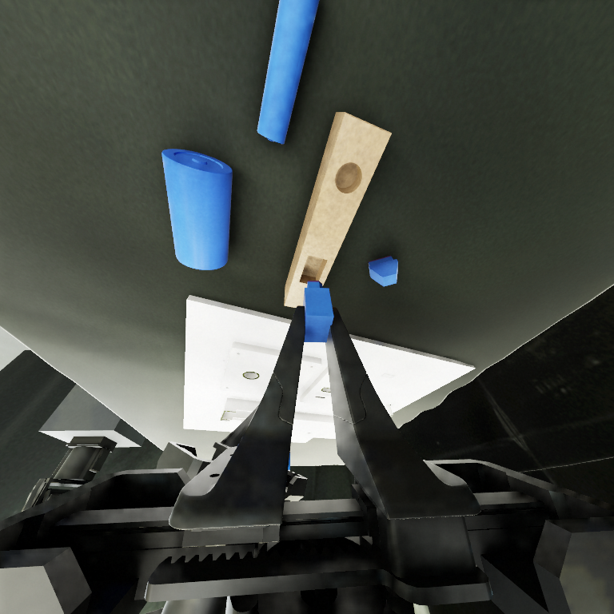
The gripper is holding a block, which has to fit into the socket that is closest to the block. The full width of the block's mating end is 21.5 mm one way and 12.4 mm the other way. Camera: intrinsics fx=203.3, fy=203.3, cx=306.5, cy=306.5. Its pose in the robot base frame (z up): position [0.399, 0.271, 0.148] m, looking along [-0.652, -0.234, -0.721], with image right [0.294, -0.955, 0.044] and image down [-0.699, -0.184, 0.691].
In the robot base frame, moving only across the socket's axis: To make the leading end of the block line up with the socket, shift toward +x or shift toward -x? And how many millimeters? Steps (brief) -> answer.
Move to the right ≈ 0.9 mm, along [0.40, -0.92, 0.00]
Move further from the camera ≈ 7.7 mm, along [-0.92, -0.40, 0.00]
x: 0.9 × 0.4 + 7.7 × -0.92 = -6.7 mm
=> 6.7 mm -x

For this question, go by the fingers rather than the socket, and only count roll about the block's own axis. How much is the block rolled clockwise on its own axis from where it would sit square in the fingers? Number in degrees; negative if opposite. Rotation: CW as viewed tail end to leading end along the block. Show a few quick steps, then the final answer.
Across its leading end, its midline runs from (306, 291) to (320, 292)
Square in the fingers, that would run from (306, 291) to (320, 292)
So it's rolled about 0°
=> 0

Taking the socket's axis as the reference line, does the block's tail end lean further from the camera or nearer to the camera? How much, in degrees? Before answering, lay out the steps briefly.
Leading end at (313, 292)
20 mm back along its center line: (316, 319)
If it were straight, that would be at (316, 317)
The difference has a component of 1.5 px further from the camera
At about 1.36 px/mm, that's 1.5 / 1.36 = 1.1 mm
Its tail end leans asin(1.1 / 20) = 3° that way, so its leading end points nearer to the camera
=> 3° further

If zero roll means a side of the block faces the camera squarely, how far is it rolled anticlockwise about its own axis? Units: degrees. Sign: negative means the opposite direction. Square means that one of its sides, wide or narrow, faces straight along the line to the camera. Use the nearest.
-9

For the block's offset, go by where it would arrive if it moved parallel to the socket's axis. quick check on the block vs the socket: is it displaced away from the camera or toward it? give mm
toward the camera, 7.7 mm

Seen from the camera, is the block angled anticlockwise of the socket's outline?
Yes

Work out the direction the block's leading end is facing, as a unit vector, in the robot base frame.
[0.05, 0.02, -1.00]
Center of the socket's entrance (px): (312, 271)
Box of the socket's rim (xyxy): [298, 255, 327, 286]
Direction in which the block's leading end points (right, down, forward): [-0.04, -0.73, 0.68]
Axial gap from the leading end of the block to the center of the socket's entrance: 31.8 mm
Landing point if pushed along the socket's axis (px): (310, 262)
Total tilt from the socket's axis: 3°
